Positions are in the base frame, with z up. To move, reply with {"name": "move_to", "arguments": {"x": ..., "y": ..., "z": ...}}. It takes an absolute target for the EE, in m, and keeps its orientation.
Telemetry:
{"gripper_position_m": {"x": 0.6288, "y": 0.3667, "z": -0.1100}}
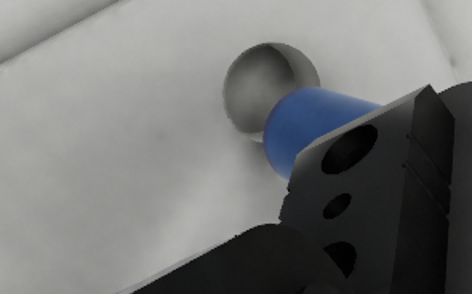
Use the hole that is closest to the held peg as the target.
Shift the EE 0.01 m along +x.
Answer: {"name": "move_to", "arguments": {"x": 0.6388, "y": 0.3667, "z": -0.1100}}
